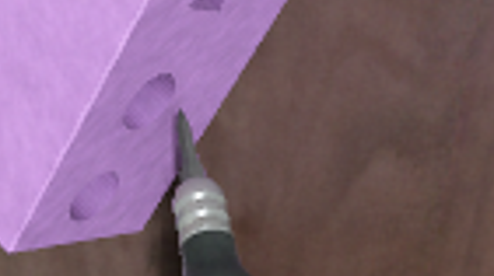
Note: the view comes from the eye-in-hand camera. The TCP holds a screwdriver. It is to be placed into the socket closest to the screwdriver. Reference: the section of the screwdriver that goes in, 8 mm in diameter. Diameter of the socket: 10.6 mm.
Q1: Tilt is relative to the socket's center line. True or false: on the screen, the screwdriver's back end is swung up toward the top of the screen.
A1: False
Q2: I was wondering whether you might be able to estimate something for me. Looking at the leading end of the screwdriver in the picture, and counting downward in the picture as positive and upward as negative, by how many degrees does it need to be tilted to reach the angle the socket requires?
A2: +26°
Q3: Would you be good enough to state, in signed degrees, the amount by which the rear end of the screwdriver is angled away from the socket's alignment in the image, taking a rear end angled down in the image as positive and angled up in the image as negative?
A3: +26°
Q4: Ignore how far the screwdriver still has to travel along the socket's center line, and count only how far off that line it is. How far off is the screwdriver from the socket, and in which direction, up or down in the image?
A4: 2.5 mm up
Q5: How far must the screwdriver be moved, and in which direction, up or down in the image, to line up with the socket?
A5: 2.5 mm down
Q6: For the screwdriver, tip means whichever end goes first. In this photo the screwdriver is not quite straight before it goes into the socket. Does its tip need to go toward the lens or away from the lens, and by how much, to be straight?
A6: Toward the lens, 19°
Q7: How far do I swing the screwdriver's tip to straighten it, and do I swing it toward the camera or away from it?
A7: 19°, toward the camera
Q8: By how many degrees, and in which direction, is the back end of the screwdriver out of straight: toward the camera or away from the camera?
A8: 19°, toward the camera
